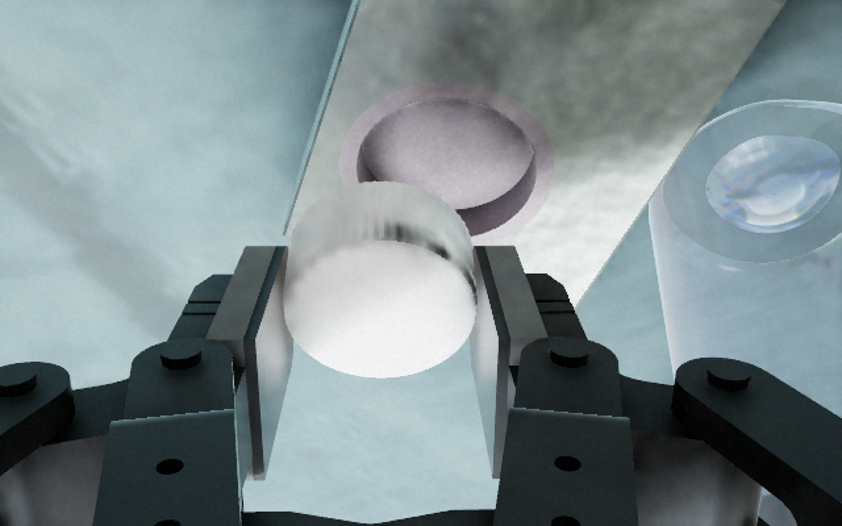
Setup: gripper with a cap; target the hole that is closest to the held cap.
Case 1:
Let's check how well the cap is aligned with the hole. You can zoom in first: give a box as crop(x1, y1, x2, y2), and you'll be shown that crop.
crop(120, 0, 640, 520)
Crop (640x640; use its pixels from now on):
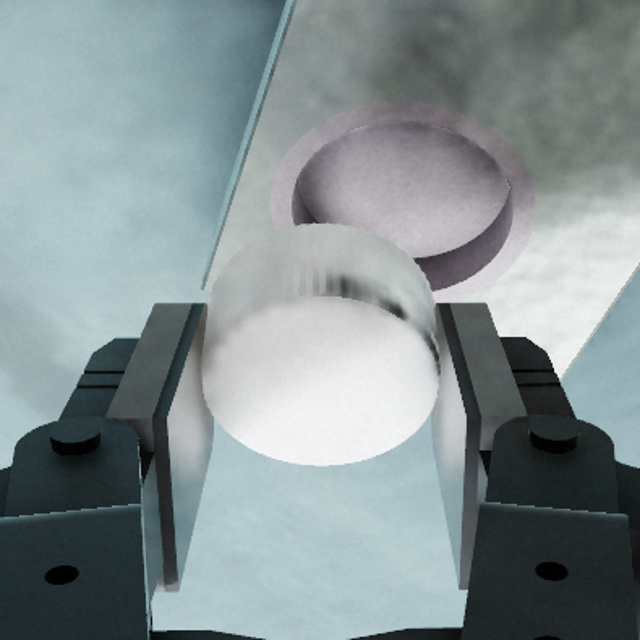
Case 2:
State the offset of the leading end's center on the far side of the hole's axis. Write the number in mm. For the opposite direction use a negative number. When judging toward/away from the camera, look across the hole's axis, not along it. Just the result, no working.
-6.0
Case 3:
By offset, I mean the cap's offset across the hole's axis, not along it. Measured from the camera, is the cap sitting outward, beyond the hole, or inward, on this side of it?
Inward
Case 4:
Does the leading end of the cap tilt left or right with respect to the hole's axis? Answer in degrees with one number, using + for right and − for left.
-4
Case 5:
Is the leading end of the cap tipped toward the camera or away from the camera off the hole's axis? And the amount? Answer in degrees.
away, 4°
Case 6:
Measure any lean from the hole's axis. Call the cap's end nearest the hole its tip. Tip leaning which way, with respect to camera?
Away from the camera.
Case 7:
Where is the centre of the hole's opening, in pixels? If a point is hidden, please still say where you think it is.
[402, 213]
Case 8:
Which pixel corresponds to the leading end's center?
[322, 309]
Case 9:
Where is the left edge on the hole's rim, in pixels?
[291, 204]
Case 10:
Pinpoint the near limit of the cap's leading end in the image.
[326, 217]
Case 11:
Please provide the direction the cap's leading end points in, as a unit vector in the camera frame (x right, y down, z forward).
[-0.02, -0.66, 0.75]
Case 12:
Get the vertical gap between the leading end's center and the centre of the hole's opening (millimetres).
30.1 mm
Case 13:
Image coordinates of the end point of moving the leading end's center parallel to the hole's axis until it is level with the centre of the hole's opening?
[337, 178]
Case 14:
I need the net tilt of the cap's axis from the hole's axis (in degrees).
5°
